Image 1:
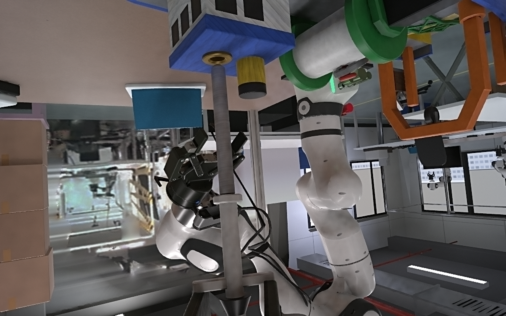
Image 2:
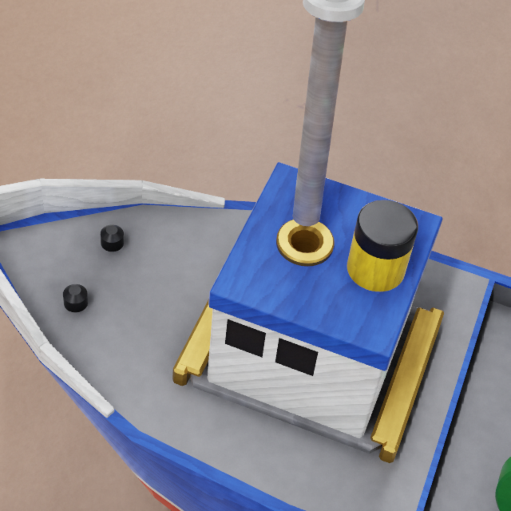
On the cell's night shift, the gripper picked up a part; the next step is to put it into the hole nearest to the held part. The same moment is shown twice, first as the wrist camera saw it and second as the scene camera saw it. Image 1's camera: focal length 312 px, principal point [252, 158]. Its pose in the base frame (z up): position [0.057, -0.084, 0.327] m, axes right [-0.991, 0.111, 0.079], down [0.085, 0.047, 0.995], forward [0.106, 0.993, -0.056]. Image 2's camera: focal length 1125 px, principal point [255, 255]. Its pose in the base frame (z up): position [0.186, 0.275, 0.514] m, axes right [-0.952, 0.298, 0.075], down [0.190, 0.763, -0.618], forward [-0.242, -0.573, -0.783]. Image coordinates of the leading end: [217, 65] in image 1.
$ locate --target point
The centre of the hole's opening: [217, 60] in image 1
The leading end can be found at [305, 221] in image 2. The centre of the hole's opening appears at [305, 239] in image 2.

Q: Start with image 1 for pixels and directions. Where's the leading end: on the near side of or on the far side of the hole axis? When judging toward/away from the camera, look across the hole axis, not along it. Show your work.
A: Image 1: leading end at [217, 65], hole at [217, 60]
Image 2: leading end at [305, 221], hole at [305, 239]
Let g be the gap along the axis, d the offset away from image 1's camera, and s the offset to the right in image 1
s ≈ -0.1 mm
In image 1 it looks 3.1 mm out along the axis: 0.93 g + 0.36 d = 3.1
In image 2 it looks 5.1 mm out along the axis: 0.64 g - 0.74 d + 0.2 s = 5.1
Solving: g = 4.5 mm, d = -3.0 mm
So: near side

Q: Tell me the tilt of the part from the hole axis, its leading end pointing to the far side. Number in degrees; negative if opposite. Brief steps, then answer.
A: If it were straight, the part would be seen about 70° from end-on
It's seen about 63° from end-on
Its tail end leans 70 - 63 = 7° to the near side, so its leading end points to the far side
So: +7
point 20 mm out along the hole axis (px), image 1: [220, 94]
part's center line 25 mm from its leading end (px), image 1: [220, 108]
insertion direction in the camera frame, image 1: [-0.08, -1.00, 0.06]
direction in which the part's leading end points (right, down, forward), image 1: [-0.09, -0.98, 0.18]
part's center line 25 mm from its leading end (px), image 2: [314, 154]
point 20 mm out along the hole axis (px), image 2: [313, 193]
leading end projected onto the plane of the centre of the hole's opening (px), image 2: [304, 231]
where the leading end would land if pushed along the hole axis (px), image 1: [217, 58]
